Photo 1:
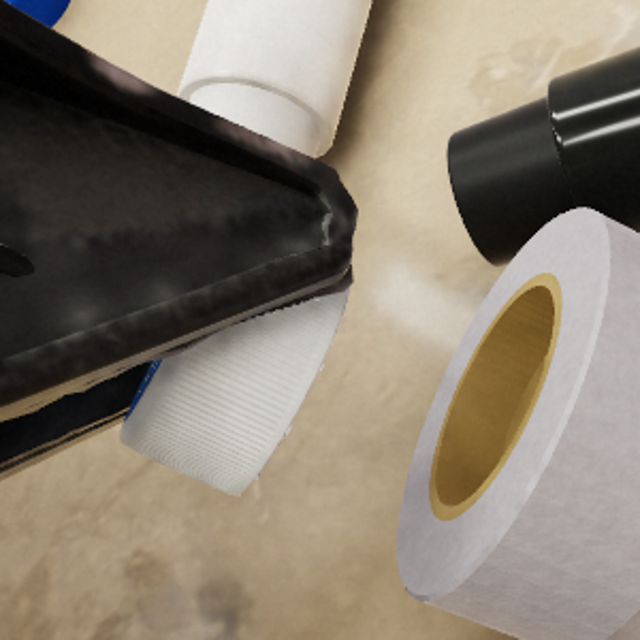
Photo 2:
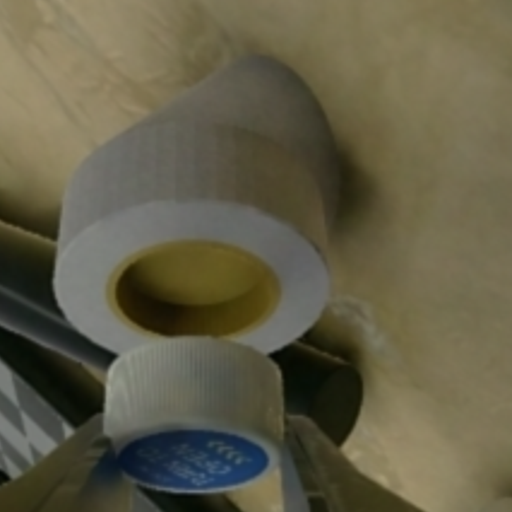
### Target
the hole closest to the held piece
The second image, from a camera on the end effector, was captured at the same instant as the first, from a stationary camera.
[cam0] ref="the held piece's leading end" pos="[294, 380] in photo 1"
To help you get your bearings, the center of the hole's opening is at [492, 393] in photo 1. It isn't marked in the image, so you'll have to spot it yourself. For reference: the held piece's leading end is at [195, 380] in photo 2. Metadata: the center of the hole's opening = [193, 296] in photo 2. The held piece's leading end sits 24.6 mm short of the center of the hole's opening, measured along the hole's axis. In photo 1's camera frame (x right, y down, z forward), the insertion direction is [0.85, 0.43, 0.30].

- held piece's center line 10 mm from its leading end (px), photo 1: [217, 344]
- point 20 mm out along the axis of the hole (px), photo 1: [355, 330]
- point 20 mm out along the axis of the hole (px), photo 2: [193, 383]
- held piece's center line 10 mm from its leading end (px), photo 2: [194, 432]
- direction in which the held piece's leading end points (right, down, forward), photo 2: [-0.01, -0.85, 0.53]
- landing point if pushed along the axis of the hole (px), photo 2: [194, 268]
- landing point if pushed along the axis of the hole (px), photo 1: [471, 457]
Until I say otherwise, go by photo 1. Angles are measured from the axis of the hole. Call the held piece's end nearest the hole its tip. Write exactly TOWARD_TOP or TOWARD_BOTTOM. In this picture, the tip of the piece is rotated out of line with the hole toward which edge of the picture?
TOWARD_BOTTOM
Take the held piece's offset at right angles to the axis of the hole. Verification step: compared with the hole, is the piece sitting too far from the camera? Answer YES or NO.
NO
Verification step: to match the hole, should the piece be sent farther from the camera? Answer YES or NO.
YES
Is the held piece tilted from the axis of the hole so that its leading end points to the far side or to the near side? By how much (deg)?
0°
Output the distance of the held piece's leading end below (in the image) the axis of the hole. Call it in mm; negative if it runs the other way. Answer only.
+8.6
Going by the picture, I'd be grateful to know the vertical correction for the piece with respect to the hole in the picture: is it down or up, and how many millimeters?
Up, 8.6 mm
